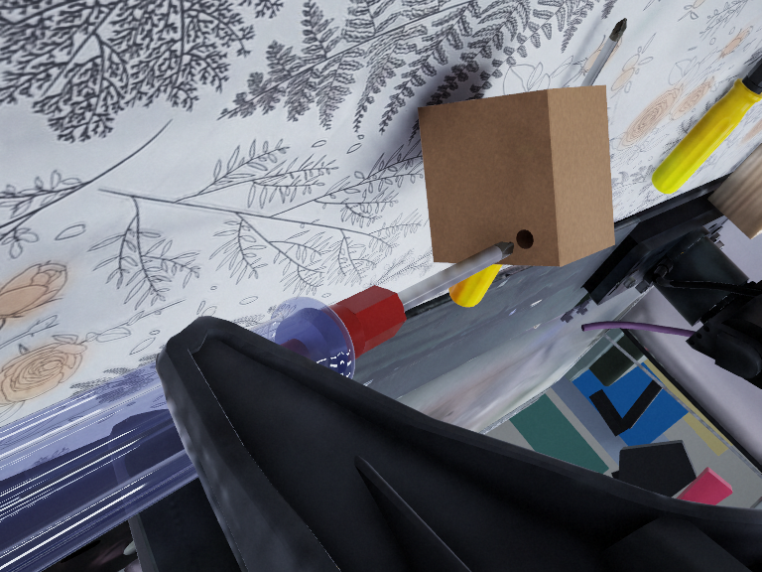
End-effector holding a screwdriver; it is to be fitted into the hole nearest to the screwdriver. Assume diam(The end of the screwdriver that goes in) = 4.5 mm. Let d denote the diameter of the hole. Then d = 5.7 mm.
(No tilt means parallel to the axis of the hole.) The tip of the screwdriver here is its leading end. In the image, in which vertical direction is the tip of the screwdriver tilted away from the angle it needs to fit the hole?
Up
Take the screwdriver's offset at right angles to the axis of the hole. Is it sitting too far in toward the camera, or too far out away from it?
Too far in toward the camera
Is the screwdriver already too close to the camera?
Yes
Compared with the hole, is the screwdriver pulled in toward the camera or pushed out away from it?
Pulled in
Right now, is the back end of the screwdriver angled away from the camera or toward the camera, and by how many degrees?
Toward the camera, 2 degrees
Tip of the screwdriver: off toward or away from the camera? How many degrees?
Away, 2°
